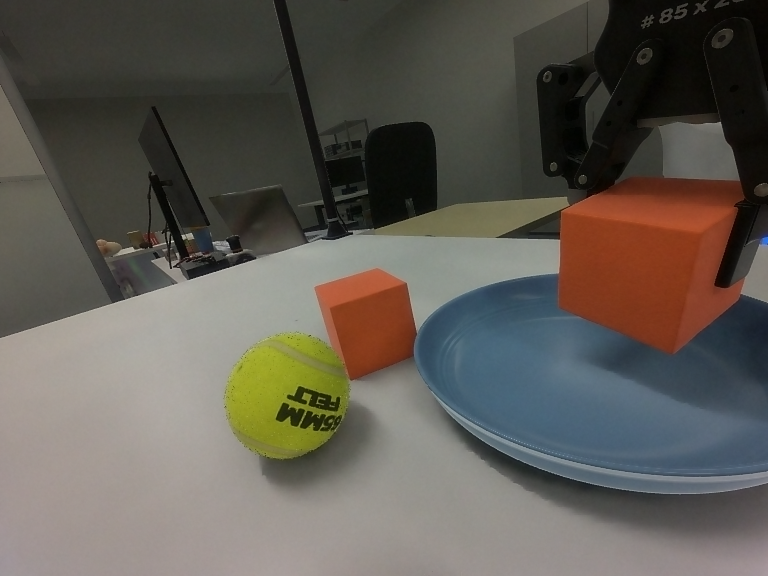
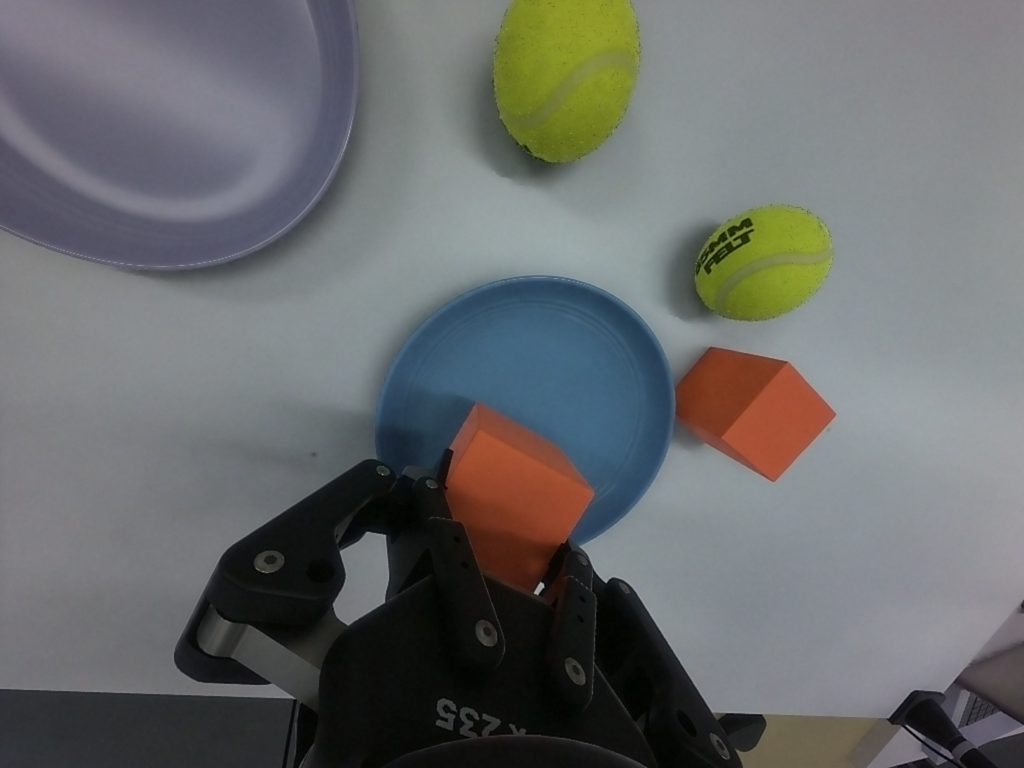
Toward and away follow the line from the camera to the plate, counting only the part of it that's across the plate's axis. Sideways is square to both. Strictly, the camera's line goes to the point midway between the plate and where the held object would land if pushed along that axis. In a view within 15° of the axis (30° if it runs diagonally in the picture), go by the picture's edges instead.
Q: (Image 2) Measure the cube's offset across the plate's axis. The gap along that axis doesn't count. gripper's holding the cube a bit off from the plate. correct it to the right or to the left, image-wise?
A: to the right
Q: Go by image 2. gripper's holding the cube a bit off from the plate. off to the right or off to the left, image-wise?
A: to the left
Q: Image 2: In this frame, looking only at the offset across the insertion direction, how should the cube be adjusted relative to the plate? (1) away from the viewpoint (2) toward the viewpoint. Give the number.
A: 2
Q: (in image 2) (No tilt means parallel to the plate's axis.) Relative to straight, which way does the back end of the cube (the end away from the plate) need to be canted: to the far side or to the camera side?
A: Far side
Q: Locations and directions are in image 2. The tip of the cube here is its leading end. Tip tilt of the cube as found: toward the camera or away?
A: As found, the tip is tilted 10° away from the camera.
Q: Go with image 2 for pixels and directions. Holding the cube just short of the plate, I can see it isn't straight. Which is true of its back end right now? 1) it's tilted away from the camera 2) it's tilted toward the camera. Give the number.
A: 2
